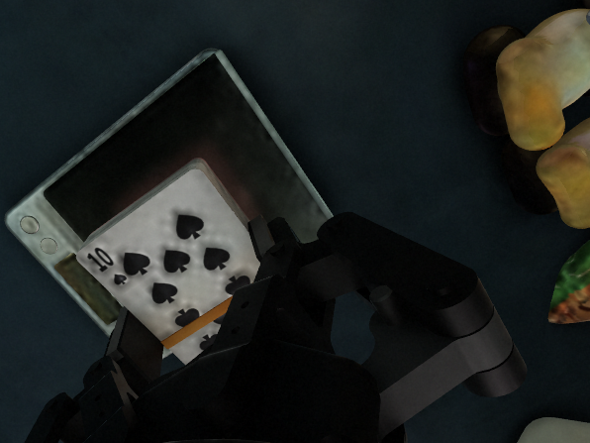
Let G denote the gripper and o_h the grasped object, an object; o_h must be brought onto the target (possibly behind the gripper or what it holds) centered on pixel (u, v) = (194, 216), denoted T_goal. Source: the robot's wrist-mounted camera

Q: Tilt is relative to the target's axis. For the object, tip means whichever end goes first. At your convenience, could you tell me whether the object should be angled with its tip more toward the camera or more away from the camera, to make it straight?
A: Away
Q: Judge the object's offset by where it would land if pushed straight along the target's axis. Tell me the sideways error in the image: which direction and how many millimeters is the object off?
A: Right, 7.2 mm
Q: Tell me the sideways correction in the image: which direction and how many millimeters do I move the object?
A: Left, 7.2 mm
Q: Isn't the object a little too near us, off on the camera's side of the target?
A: No
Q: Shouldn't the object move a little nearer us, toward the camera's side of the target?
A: Yes
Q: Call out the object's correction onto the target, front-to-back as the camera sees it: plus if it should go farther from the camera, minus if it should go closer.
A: -18.8 mm
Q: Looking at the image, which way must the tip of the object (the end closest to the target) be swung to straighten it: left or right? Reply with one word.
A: right
